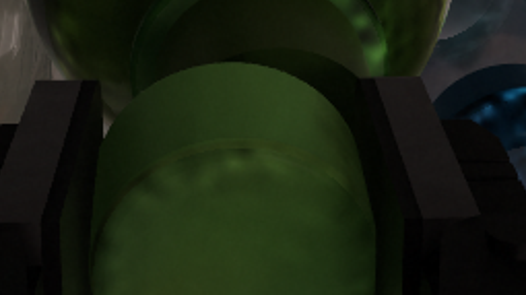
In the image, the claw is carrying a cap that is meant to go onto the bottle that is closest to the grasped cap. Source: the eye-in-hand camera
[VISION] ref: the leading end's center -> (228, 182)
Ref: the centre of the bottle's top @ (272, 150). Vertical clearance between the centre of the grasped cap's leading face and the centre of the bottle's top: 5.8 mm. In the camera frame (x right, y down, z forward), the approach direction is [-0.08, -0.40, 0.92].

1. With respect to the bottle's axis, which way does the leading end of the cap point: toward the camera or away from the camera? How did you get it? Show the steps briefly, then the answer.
If it were straight, the cap would be seen about 34° from end-on
It's seen about 30° from end-on
Its back end leans 34 - 30 = 4° toward the camera, so its leading end points away from the camera
Answer: Away
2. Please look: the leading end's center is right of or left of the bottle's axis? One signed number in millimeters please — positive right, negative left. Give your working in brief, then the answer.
Leading end at (228, 182), bottle at (272, 150)
Gap along the axis ≈ 5.8 mm
Pushed straight on, it lands at (224, 153)
Its miss has a component of 47.9 px left
Scale that way ≈ 8.85 px/mm
Offset = 47.9 / 8.85 = 5.4 mm
Answer: -5.4
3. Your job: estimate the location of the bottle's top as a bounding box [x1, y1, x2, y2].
[157, 48, 386, 245]
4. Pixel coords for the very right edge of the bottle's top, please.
(387, 134)
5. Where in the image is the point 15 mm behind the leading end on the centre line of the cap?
(234, 259)
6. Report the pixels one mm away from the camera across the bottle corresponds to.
7.5
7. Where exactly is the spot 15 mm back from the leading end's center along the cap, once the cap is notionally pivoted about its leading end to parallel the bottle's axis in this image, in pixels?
(236, 267)
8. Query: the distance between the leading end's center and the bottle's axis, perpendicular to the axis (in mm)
5.4 mm
